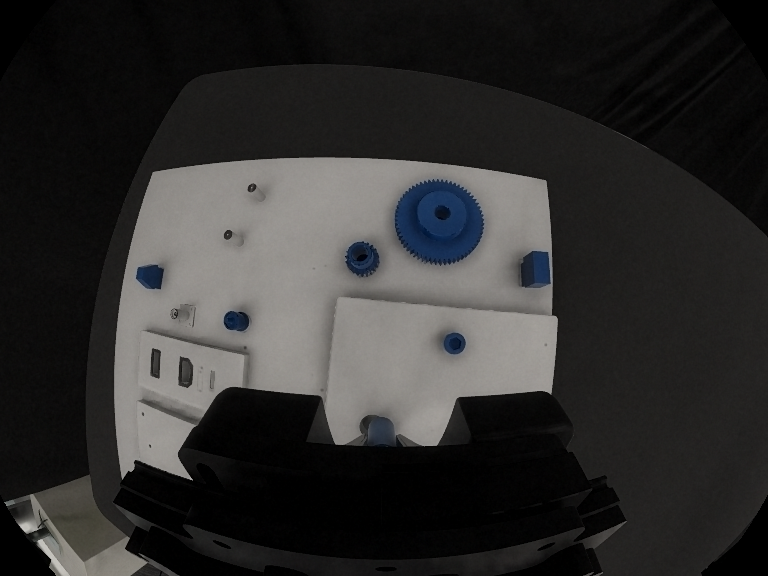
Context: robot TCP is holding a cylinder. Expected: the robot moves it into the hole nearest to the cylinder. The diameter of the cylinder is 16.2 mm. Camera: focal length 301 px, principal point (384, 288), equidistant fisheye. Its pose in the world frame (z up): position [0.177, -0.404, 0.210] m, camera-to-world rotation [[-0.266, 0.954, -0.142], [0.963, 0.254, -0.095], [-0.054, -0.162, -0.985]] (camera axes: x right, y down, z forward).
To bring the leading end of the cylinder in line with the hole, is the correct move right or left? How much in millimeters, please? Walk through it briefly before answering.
Leading end at (381, 428), hole at (372, 427)
Gap along the axis ≈ 2.0 mm
Pushed straight in, it lands at (381, 427)
Its miss has a component of 8.9 px right
Scale that way ≈ 1.57 px/mm
Offset = 8.9 / 1.57 = 5.7 mm
=> 5.7 mm left

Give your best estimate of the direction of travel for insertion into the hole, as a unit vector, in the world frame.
[0.00, 0.00, -1.00]

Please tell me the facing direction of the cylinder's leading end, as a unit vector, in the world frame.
[0.01, -0.07, -1.00]

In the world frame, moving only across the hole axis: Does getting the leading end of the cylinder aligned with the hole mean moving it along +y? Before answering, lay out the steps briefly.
Move right ≈ -5.6 mm, along [-0.02, 1.00, 0.00]
Move to the far side ≈ 1.1 mm, along [1.00, 0.02, 0.00]
y: -5.6 × 1.0 + 1.1 × 0.02 = -5.6 mm
=> No

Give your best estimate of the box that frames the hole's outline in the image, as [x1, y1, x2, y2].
[359, 414, 385, 439]

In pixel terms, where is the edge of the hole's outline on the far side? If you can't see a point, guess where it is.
(369, 438)

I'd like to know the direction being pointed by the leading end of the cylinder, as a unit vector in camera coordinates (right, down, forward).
[-0.01, 0.16, 0.99]

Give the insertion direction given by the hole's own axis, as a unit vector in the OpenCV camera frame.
[0.05, 0.16, 0.99]

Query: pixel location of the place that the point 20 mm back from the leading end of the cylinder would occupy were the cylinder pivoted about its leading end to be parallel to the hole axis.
(379, 438)
